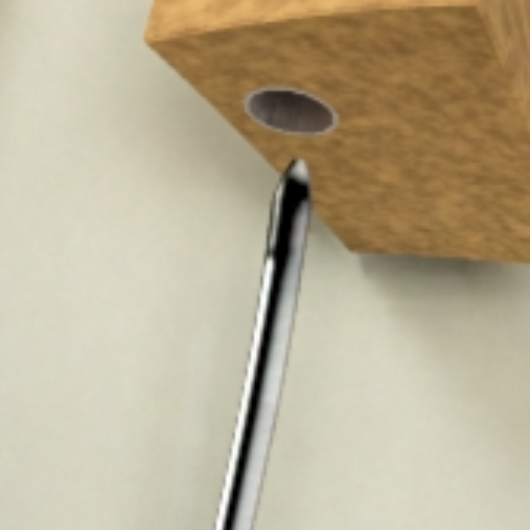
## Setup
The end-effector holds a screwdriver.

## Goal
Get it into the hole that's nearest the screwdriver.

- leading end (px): (299, 160)
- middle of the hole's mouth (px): (291, 112)
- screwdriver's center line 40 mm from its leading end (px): (242, 464)
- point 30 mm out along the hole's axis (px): (250, 319)
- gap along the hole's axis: 7.2 mm
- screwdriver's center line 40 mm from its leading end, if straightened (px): (239, 459)
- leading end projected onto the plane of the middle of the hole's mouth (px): (307, 114)
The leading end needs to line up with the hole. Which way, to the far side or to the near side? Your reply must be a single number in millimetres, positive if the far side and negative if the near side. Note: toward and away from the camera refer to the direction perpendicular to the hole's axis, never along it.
0.3
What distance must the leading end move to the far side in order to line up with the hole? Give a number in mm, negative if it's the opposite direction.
0.3
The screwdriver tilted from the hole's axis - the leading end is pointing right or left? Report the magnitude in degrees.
left, 1°
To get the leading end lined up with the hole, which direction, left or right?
left
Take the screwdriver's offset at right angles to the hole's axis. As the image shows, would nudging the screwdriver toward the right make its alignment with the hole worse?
Yes
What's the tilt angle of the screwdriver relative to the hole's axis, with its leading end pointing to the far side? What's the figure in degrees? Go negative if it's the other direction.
-8
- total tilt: 8°
